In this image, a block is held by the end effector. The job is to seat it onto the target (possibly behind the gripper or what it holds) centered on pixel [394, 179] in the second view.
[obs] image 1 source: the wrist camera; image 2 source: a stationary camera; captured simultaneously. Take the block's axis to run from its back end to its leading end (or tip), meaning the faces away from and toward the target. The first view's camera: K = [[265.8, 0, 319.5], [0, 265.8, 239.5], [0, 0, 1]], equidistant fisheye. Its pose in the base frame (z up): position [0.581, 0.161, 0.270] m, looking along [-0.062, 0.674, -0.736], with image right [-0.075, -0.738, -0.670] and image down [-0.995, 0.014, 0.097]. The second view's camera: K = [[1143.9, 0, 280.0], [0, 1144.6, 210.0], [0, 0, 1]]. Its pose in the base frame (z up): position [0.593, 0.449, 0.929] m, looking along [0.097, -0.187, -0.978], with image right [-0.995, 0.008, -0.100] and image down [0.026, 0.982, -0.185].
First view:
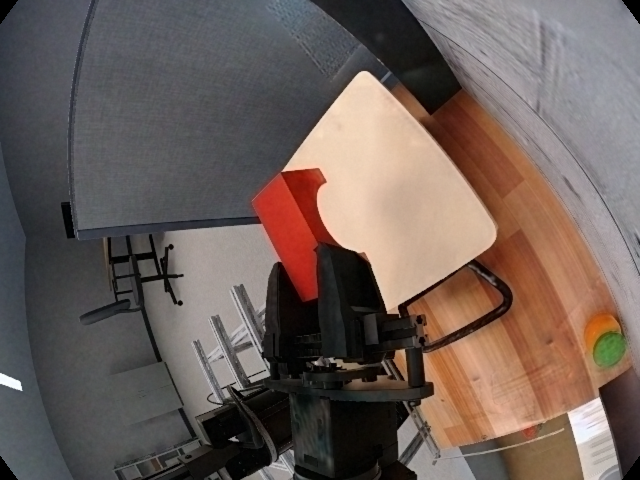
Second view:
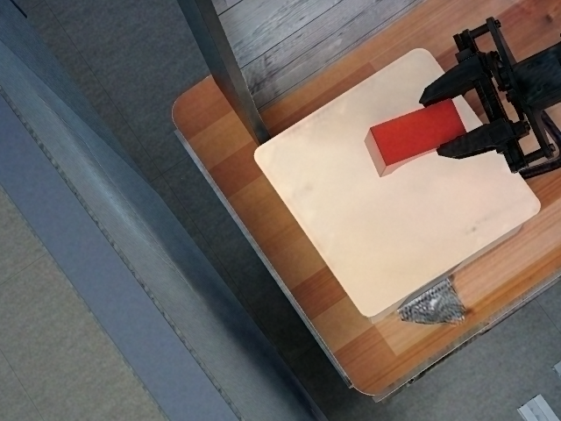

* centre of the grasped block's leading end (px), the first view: [328, 226]
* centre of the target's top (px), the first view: [351, 207]
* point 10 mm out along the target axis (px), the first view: [342, 207]
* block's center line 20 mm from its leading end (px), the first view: [305, 236]
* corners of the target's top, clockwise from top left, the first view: [363, 66], [507, 243], [335, 338], [262, 191]
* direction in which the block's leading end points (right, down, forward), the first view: [0.60, -0.27, 0.75]
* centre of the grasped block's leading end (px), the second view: [411, 144]
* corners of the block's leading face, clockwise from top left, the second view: [363, 140], [442, 111], [458, 148], [379, 178]
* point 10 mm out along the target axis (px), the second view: [394, 176]
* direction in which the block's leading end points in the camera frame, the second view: [-0.08, 0.24, 0.97]
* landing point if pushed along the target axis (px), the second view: [410, 159]
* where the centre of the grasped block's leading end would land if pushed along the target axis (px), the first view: [369, 223]
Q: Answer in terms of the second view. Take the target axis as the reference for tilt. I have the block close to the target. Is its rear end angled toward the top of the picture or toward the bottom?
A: Top
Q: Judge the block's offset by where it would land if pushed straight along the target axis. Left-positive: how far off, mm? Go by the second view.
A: -11.8 mm
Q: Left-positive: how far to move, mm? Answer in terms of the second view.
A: 11.8 mm
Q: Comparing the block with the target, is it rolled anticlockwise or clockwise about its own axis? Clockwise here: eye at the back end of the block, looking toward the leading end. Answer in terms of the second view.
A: clockwise
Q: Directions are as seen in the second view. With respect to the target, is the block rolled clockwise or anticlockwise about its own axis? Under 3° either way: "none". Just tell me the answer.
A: clockwise
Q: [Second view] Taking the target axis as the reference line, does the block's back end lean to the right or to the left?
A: right
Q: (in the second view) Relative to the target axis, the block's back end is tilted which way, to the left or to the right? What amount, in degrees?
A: 10° right
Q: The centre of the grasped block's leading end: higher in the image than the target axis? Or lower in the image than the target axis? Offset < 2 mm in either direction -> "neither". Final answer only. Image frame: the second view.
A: higher
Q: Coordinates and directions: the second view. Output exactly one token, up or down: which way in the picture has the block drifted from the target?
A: up
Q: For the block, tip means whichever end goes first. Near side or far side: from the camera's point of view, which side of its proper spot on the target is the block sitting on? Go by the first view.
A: Near side
